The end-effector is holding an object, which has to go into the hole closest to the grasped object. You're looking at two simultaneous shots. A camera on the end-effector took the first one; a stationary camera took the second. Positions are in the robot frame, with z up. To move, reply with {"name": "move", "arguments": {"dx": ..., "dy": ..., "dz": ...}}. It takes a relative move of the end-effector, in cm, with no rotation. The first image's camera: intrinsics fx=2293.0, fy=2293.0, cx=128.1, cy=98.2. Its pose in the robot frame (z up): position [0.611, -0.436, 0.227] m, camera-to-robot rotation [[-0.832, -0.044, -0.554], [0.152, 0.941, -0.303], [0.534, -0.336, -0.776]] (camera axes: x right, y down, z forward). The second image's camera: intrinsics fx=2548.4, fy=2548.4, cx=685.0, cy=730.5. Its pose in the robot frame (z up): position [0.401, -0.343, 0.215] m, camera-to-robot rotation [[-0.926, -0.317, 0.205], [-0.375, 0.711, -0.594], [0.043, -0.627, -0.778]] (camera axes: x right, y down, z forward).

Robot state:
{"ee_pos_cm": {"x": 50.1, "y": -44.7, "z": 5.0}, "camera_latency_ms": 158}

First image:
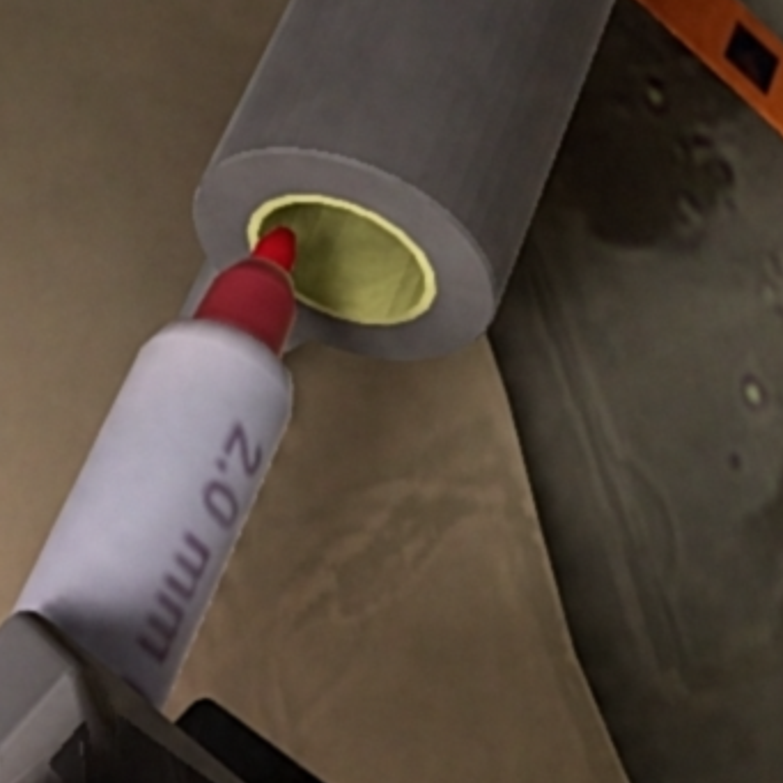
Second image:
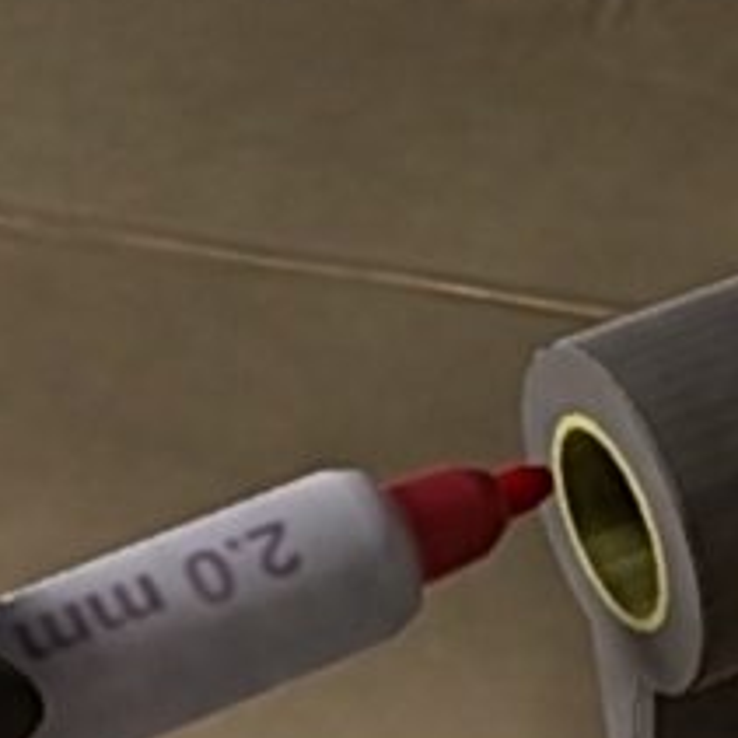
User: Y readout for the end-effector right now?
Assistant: -44.7
